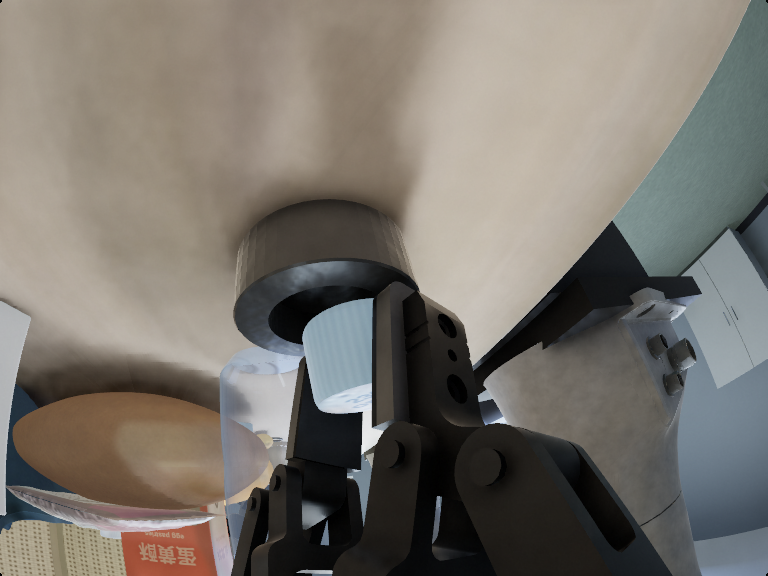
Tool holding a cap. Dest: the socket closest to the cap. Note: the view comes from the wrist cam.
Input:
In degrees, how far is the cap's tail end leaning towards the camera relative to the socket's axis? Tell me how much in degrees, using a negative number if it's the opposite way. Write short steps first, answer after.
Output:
Leading end at (357, 327)
10 mm back along its center line: (364, 358)
If it were straight, that would be at (363, 358)
The difference has a component of 0.2 px away from the camera
At about 1.26 px/mm, that's 0.2 / 1.26 = 0.2 mm
Its tail end leans asin(0.2 / 10) = 1° that way, so its leading end points towards the camera
Answer: -1

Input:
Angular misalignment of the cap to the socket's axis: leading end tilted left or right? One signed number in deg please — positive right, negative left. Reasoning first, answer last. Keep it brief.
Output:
Leading end at (357, 327)
10 mm back along its center line: (364, 358)
If it were straight, that would be at (363, 358)
The difference has a component of 1.6 px right
At about 3.46 px/mm, that's 1.6 / 3.46 = 0.5 mm
Its tail end leans asin(0.5 / 10) = 3° that way, so its leading end points left
Answer: -3

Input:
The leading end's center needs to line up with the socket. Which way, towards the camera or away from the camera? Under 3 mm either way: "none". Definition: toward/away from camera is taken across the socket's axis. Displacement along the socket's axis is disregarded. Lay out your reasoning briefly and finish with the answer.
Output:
Leading end at (357, 327), socket at (328, 320)
Gap along the axis ≈ 3.0 mm
Pushed straight in, it lands at (356, 318)
Its miss has a component of 2.6 px away from the camera
Scale that way ≈ 1.57 px/mm
Offset = 2.6 / 1.57 = 1.7 mm
Answer: none
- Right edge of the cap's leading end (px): (411, 317)
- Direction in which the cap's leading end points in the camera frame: [-0.23, -0.82, 0.52]
